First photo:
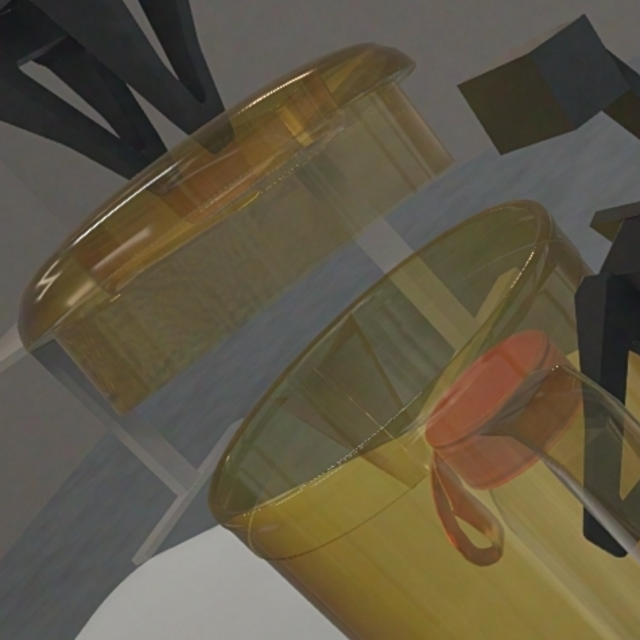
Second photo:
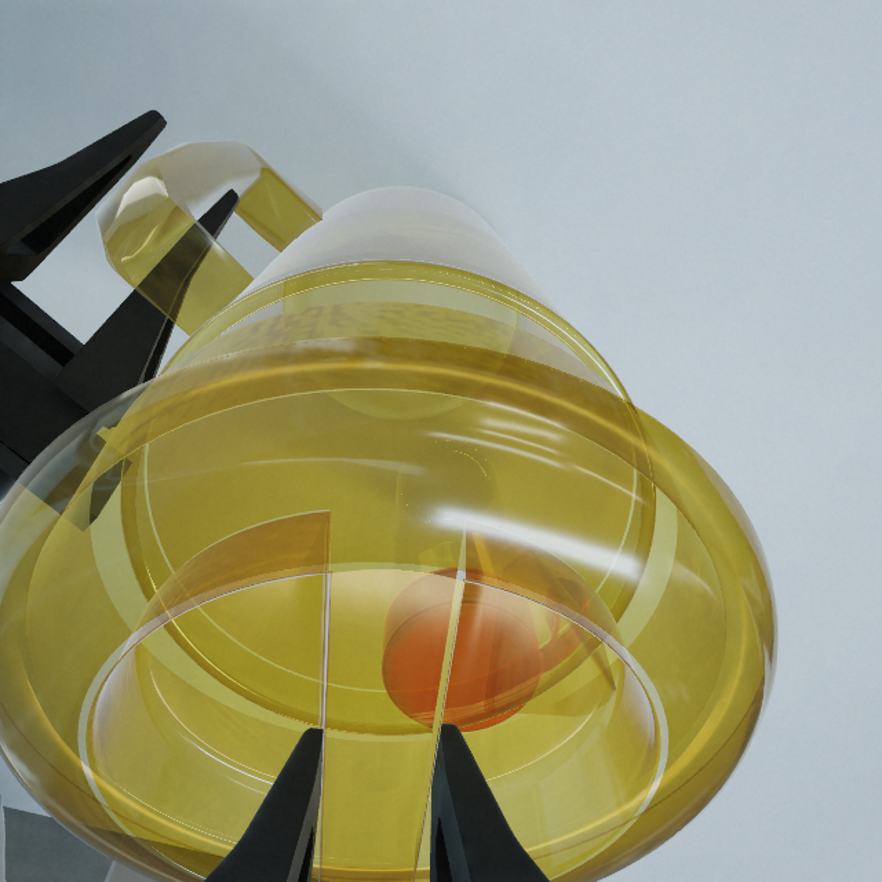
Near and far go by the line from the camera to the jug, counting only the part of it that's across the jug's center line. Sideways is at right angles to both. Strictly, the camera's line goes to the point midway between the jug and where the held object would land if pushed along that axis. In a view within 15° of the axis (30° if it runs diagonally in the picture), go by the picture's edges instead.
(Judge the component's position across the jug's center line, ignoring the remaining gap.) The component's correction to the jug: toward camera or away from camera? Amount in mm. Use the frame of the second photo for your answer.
Away from camera, 12.1 mm.
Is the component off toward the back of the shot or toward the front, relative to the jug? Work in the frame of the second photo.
Toward the front
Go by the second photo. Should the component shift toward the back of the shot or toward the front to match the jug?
Toward the back
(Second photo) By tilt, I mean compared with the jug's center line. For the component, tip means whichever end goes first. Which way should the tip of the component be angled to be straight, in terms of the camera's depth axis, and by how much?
Away from the camera, 11°
